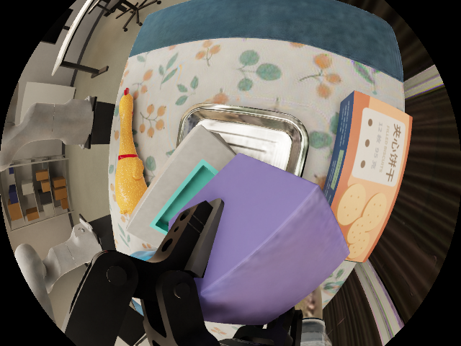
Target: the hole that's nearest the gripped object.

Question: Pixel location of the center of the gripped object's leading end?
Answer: [235, 215]

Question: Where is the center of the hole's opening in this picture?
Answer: [207, 215]

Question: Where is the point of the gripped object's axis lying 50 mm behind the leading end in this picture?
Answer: [267, 260]

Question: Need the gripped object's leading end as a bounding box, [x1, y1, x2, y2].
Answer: [168, 148, 288, 260]

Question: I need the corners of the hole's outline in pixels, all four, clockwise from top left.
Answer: [200, 162], [254, 205], [214, 254], [154, 225]

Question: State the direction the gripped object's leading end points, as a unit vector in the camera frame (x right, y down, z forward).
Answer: [-0.30, -0.25, 0.92]

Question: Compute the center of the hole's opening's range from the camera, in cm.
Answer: 15.2 cm

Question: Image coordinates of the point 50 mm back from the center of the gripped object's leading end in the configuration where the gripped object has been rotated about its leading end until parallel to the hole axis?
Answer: [275, 255]

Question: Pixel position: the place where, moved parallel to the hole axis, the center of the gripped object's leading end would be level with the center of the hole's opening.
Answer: [221, 200]

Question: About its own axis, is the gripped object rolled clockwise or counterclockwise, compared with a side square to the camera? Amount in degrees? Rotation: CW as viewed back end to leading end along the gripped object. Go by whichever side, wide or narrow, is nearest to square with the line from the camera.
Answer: Counterclockwise, 15°

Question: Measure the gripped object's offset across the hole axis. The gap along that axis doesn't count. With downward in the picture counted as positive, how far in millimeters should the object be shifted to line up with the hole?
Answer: +13.8 mm

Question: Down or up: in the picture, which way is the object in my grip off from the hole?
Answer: up

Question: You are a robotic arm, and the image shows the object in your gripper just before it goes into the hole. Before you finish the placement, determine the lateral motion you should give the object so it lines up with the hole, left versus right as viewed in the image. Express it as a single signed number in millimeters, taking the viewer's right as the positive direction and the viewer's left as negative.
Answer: -13.5 mm

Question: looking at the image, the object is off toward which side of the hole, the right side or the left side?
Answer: the right side

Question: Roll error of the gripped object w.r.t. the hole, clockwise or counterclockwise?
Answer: Clockwise

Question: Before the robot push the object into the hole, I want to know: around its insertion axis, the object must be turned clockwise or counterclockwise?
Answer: Counterclockwise

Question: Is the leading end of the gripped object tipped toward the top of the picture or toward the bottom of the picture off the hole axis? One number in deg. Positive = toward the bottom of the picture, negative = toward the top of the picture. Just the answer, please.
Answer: -3

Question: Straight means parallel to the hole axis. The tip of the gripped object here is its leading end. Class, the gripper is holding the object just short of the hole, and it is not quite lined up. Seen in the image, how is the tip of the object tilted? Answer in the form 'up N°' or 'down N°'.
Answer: up 3°

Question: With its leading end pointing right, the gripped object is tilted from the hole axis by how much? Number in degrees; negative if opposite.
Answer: 5

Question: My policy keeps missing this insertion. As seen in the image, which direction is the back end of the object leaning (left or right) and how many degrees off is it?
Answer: Left, 5 degrees
